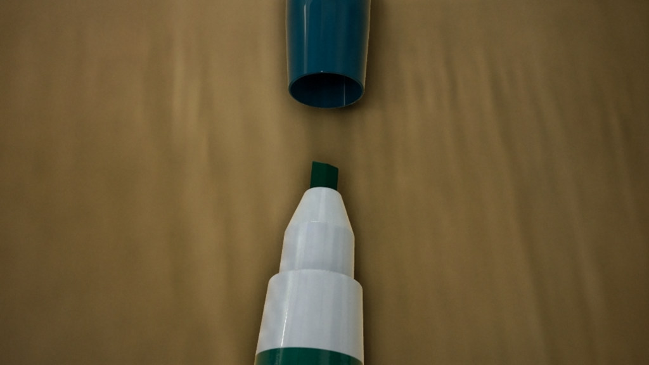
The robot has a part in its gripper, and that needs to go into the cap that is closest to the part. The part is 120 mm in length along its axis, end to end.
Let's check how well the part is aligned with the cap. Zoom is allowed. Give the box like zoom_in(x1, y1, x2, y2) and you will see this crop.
zoom_in(80, 0, 430, 350)
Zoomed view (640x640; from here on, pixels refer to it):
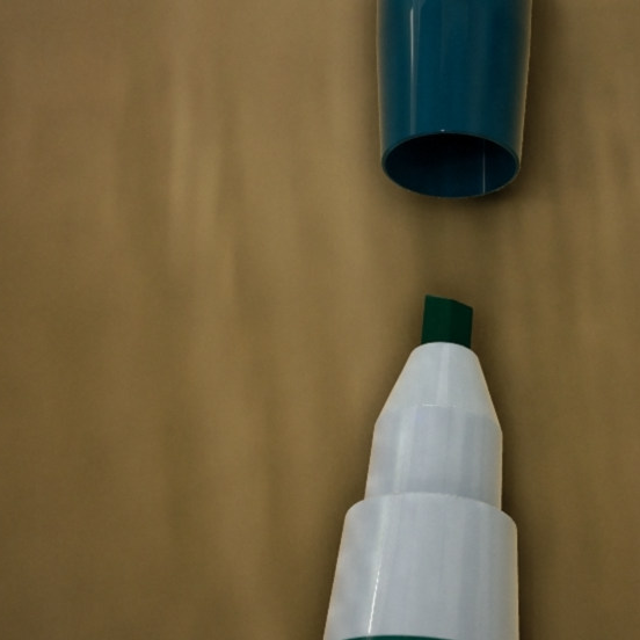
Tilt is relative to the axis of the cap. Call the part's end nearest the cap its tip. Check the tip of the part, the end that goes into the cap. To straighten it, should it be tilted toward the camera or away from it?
Toward the camera
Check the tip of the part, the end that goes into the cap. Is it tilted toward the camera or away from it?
Away from it
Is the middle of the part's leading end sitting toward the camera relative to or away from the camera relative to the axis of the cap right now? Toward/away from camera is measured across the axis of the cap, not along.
Away
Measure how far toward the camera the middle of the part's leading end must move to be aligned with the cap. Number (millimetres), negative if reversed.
5.0
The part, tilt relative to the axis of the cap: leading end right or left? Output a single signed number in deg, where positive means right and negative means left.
3
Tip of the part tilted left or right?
Right
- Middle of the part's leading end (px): (444, 293)
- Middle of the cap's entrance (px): (450, 166)
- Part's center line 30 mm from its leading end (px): (420, 583)
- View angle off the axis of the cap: 61°
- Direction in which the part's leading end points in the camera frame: [0.07, -0.88, 0.47]
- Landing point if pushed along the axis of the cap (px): (446, 190)
